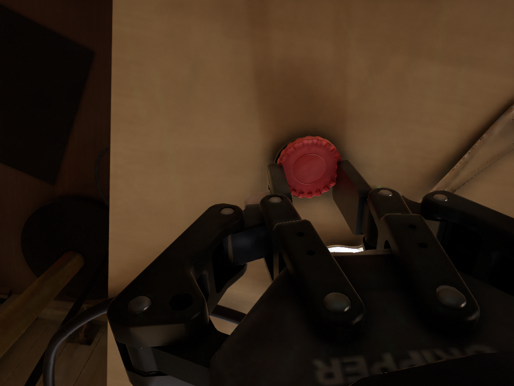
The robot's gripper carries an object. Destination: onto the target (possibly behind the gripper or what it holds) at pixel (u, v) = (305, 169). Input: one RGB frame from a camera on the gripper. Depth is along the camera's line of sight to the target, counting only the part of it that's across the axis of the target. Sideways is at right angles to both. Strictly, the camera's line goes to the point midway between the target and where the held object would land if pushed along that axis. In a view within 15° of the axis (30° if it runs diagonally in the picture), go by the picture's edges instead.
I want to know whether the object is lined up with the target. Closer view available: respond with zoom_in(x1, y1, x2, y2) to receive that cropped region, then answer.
zoom_in(240, 110, 370, 240)
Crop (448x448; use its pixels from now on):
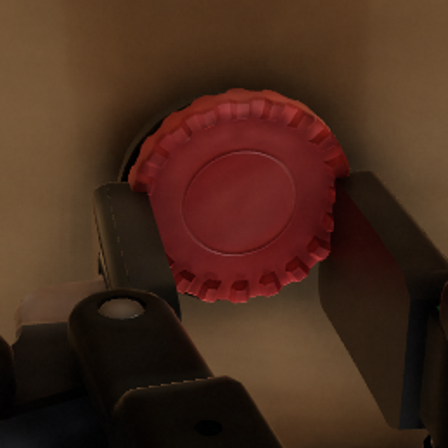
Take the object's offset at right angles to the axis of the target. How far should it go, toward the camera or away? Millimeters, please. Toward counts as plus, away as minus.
-2.3 mm
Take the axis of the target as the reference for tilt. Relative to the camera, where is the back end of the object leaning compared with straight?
Away from the camera
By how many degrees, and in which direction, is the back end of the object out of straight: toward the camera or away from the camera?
9°, away from the camera
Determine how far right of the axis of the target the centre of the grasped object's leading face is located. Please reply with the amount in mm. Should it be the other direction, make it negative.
1.9
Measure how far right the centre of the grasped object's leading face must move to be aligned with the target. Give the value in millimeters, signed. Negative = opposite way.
-1.9
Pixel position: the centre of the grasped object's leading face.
(234, 191)
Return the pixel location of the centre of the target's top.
(225, 203)
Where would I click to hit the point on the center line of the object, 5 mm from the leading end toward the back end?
(241, 206)
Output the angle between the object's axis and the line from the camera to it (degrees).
28 degrees
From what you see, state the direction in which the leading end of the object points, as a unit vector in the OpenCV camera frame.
[-0.08, -0.49, 0.87]
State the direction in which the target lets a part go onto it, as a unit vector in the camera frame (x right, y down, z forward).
[0.00, -0.37, 0.93]
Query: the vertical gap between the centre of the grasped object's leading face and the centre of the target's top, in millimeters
3.3 mm
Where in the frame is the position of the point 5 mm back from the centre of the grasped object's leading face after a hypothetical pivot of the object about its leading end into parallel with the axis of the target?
(239, 201)
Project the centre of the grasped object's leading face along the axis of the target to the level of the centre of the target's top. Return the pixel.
(231, 185)
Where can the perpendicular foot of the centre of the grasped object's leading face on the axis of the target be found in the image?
(228, 210)
